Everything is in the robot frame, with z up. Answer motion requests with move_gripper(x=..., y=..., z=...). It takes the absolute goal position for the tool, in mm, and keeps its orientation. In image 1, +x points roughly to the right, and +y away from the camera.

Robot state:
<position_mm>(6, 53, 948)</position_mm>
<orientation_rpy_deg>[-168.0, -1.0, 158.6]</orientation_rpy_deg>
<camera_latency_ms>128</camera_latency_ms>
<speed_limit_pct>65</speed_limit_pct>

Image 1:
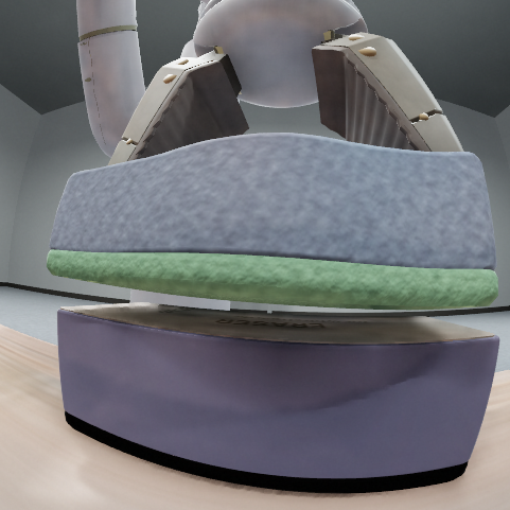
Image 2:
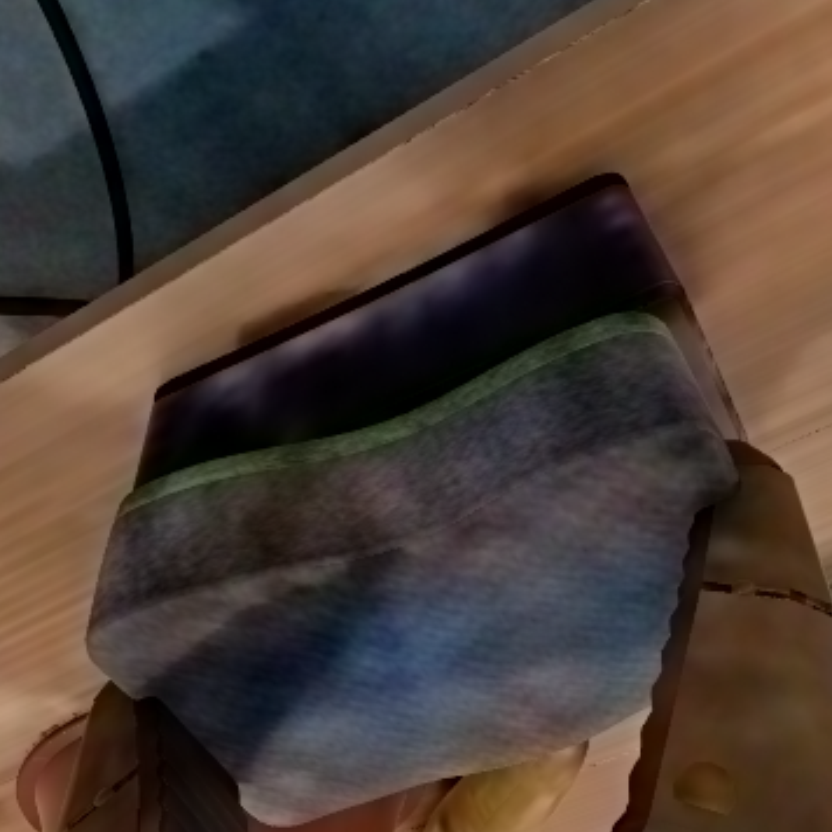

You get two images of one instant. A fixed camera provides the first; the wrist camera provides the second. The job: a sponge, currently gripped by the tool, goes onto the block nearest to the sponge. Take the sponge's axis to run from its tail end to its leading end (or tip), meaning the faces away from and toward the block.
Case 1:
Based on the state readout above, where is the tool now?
(6, 53, 948)
